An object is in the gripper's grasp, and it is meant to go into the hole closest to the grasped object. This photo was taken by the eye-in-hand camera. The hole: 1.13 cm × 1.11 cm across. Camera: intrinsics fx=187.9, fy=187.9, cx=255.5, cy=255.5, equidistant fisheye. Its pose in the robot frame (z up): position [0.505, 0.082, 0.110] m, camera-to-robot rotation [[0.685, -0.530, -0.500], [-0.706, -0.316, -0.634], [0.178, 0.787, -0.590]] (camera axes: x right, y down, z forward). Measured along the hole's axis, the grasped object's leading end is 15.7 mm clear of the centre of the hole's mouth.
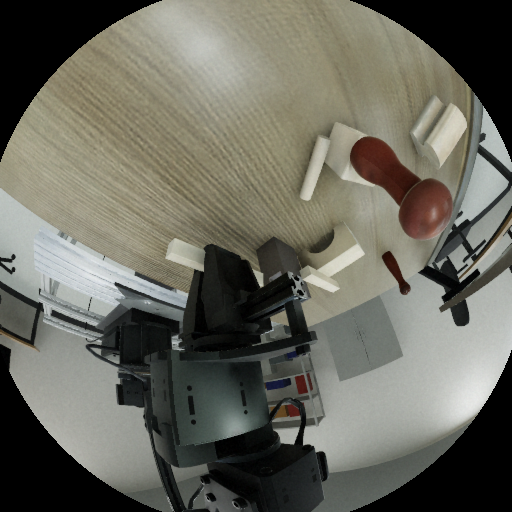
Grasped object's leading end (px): [258, 280]
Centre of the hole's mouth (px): [276, 281]
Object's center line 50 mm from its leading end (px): [199, 259]
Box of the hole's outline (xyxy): [269, 271, 283, 290]
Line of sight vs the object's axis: 48 degrees
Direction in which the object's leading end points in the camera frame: [0.71, 0.33, 0.62]
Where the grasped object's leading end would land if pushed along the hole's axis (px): [272, 285]
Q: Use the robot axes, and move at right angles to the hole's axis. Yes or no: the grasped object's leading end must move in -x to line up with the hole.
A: No
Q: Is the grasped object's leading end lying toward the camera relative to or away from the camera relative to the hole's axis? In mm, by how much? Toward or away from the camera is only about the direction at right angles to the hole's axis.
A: Away, 2.9 mm
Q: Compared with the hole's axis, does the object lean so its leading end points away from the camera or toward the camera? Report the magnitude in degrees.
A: Toward, 1 degree
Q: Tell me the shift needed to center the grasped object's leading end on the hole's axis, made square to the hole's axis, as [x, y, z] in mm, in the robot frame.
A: [4.8, 0.0, -1.0]
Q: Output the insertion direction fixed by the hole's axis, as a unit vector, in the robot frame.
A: [0.00, -1.00, 0.00]
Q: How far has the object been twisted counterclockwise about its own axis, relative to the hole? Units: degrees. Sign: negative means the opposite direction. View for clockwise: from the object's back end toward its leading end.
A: -15
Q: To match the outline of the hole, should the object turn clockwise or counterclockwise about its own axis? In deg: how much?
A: Counterclockwise, 15 degrees
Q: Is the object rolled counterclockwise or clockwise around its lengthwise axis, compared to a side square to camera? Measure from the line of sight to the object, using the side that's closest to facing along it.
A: Counterclockwise
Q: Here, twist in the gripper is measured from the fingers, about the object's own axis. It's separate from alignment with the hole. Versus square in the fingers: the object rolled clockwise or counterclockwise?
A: Clockwise
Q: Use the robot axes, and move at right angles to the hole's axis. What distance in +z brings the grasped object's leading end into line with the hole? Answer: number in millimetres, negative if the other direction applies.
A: -1.0
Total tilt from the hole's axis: 1 degree
